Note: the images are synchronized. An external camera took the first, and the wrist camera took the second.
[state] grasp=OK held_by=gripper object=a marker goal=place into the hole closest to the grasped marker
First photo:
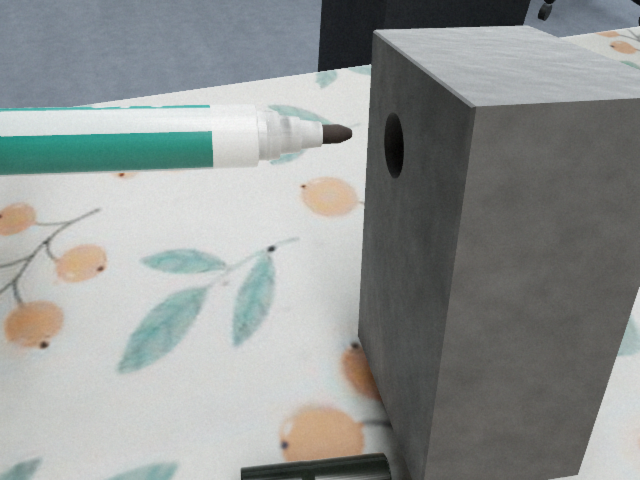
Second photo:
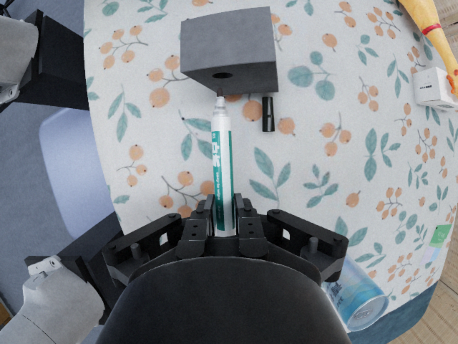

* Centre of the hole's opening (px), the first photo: (393, 145)
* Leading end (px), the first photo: (351, 133)
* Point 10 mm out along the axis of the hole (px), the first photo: (357, 148)
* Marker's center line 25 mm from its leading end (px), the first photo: (258, 136)
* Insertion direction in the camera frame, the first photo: [0.98, -0.08, 0.16]
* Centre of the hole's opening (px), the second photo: (222, 75)
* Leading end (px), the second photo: (219, 87)
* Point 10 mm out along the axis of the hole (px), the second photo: (222, 86)
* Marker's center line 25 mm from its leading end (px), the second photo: (220, 116)
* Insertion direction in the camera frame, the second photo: [-0.04, -0.98, -0.17]
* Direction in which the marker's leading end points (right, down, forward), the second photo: [-0.04, -0.99, -0.13]
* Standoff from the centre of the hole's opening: 11.2 mm
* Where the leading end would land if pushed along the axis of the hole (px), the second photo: (219, 74)
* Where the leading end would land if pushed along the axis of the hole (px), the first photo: (392, 131)
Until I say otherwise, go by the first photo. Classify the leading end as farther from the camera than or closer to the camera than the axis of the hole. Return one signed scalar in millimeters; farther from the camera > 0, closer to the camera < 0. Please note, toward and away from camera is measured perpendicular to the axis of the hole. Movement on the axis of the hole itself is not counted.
0.6
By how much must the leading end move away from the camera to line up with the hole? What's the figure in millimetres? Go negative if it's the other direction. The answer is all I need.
-0.6
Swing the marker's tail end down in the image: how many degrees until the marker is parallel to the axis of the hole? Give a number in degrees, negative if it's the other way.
2
